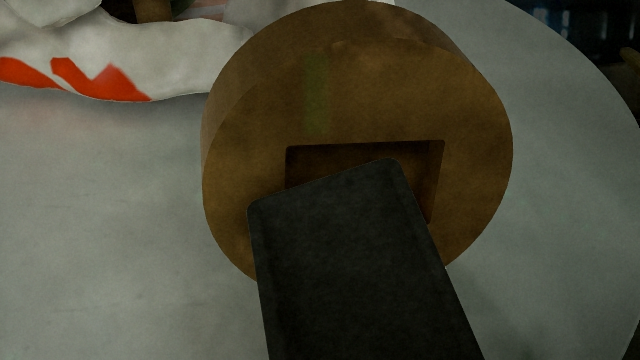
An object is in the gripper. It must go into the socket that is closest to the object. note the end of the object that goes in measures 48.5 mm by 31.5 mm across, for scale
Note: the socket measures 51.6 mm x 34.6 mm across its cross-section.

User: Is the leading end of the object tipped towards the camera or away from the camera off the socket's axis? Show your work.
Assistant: If it were straight, the object would be seen about 38° from end-on
It's seen about 47° from end-on
Its tail end leans 47 - 38 = 9° away from the camera, so its leading end points towards the camera
=> towards
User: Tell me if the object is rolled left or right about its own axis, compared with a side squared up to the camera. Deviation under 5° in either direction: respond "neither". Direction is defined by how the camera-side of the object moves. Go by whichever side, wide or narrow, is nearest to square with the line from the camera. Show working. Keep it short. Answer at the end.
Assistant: Across its leading end, its midline runs from [264, 231] to [398, 188]
Square to the camera, that would run from [263, 230] to [399, 190]
So it's rolled about 2° left
=> neither
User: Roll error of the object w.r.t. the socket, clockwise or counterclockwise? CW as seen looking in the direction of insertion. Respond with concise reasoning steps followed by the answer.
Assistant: Across its leading end, its midline runs from [264, 231] to [398, 188]
Matched to the socket, that would run from [260, 215] to [398, 204]
So it's rolled about 19° counterclockwise
=> counterclockwise
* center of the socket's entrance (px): [362, 187]
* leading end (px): [331, 210]
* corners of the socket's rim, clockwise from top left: [285, 145], [445, 139], [429, 224], [283, 234]
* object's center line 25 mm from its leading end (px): [348, 270]
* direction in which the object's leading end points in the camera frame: [-0.19, -0.67, 0.72]
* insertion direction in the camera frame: [-0.17, -0.56, 0.81]
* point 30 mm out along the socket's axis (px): [385, 246]
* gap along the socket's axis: 6.9 mm
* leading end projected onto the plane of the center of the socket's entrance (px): [327, 197]
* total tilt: 8°
